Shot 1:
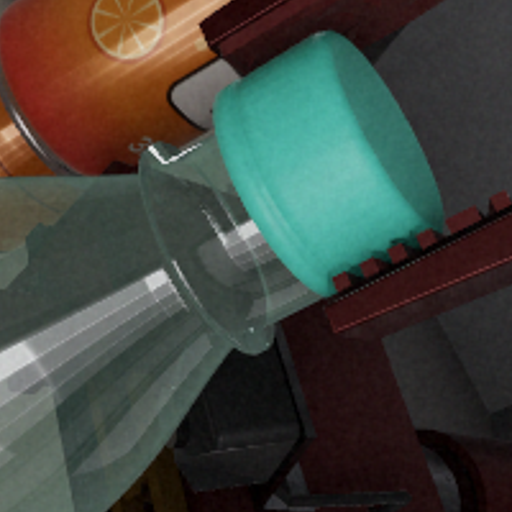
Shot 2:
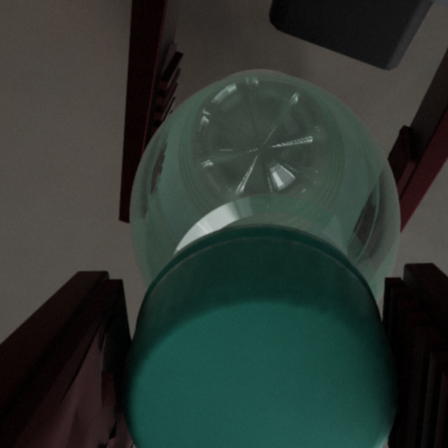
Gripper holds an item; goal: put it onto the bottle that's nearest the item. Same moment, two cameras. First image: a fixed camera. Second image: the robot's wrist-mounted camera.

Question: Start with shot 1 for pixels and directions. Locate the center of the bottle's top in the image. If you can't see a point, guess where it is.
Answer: (216, 244)
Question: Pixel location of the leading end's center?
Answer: (284, 192)
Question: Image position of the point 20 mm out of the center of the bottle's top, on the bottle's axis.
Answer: (337, 179)
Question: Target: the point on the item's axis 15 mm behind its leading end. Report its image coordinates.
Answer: (376, 139)
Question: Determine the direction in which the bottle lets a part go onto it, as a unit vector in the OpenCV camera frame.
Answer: [-0.86, 0.43, 0.29]
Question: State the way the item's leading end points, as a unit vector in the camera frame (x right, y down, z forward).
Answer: [-0.82, 0.43, 0.38]
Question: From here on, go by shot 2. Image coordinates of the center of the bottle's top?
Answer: (271, 304)
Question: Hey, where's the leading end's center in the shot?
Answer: (260, 339)
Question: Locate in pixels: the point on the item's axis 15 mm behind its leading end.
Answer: (261, 403)
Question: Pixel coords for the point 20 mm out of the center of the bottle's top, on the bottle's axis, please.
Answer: (275, 361)
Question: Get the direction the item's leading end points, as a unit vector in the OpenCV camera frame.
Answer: [-0.06, -0.52, 0.86]
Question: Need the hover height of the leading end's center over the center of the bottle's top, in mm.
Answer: 12.4 mm
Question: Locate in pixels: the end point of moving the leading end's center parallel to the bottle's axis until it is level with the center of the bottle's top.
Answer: (259, 306)
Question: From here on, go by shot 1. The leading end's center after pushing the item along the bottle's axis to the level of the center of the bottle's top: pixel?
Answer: (211, 233)
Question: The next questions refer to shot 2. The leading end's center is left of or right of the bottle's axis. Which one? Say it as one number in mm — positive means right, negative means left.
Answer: -1.8
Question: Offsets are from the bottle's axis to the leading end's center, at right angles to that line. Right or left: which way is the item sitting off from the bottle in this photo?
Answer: left
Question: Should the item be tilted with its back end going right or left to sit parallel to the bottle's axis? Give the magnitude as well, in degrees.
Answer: left, 0.2°
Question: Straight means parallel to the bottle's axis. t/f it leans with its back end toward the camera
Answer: false
